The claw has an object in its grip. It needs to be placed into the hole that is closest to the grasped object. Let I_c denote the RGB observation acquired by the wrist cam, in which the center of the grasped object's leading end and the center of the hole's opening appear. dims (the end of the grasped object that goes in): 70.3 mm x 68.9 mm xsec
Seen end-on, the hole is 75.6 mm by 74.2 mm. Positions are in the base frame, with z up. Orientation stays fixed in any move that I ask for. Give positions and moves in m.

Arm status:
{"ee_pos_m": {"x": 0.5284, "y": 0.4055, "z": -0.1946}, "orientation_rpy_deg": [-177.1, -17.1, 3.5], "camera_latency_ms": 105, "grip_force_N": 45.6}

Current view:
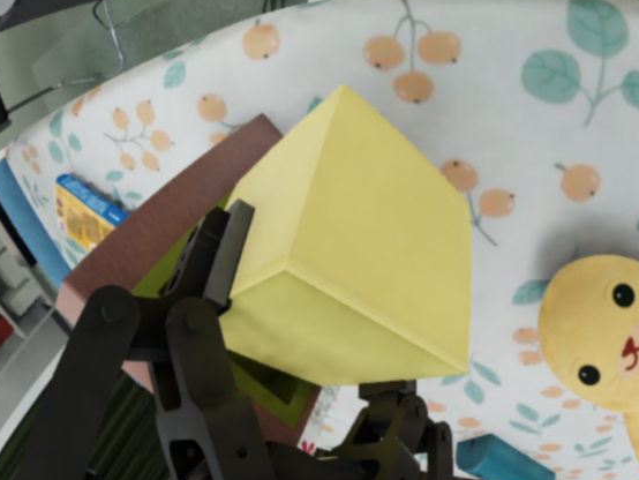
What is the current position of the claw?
{"x": 0.5284, "y": 0.4055, "z": -0.1946}
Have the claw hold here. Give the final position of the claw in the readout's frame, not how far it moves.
{"x": 0.5284, "y": 0.4055, "z": -0.1946}
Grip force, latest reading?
45.6 N
